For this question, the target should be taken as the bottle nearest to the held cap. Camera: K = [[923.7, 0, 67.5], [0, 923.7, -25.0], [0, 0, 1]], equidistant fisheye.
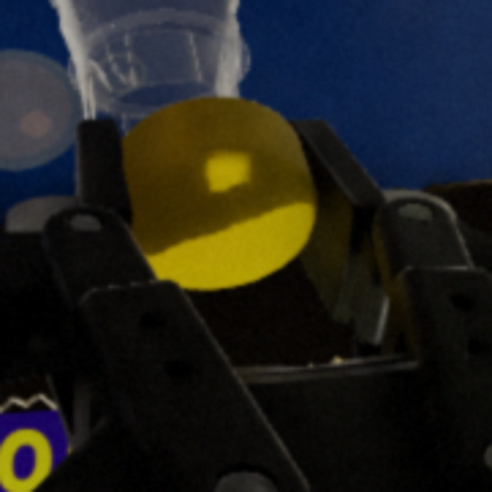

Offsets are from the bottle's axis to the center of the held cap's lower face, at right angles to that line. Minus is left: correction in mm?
-6.5 mm

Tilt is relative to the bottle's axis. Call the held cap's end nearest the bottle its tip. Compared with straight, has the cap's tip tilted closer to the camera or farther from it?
Farther from the camera.

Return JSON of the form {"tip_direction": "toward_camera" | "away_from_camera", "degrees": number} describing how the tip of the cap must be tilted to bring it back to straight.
{"tip_direction": "toward_camera", "degrees": 15}
